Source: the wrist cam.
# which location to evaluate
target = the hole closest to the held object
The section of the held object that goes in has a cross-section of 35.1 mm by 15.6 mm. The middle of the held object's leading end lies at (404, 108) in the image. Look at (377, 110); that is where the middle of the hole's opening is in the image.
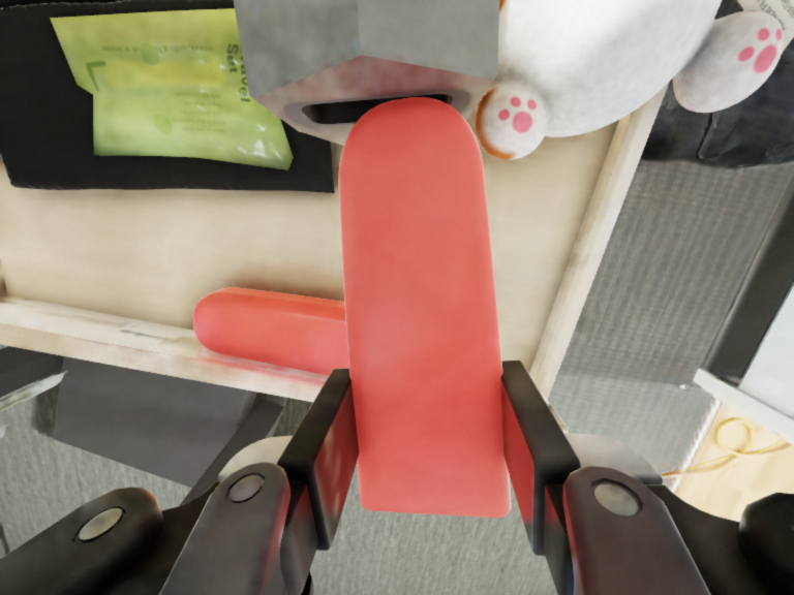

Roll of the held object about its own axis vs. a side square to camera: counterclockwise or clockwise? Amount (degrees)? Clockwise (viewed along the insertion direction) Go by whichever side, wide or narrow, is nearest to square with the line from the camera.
counterclockwise, 5°

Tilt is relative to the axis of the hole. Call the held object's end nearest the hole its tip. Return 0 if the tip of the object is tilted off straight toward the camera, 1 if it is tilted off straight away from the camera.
1

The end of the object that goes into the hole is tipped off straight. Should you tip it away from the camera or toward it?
toward

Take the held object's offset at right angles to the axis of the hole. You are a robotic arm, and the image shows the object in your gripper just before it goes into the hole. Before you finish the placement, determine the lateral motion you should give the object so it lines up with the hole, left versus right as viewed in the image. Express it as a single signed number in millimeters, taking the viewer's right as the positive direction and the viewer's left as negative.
-7 mm

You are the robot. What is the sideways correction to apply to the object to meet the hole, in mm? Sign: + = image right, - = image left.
-7 mm

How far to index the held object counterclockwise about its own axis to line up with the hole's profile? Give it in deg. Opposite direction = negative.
-6

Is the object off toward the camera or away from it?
toward

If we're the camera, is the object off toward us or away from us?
toward us

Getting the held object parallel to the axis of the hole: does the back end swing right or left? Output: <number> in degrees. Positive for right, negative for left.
-1

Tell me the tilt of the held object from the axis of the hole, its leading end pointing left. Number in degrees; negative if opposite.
1
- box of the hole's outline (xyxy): [302, 94, 452, 124]
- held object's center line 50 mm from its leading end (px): (419, 306)
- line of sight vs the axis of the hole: 74°
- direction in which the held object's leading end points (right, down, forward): [-0.08, -0.98, -0.15]
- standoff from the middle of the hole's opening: 0 mm
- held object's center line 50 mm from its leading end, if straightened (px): (413, 302)
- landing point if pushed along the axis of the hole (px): (404, 105)
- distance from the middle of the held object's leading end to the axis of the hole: 7 mm
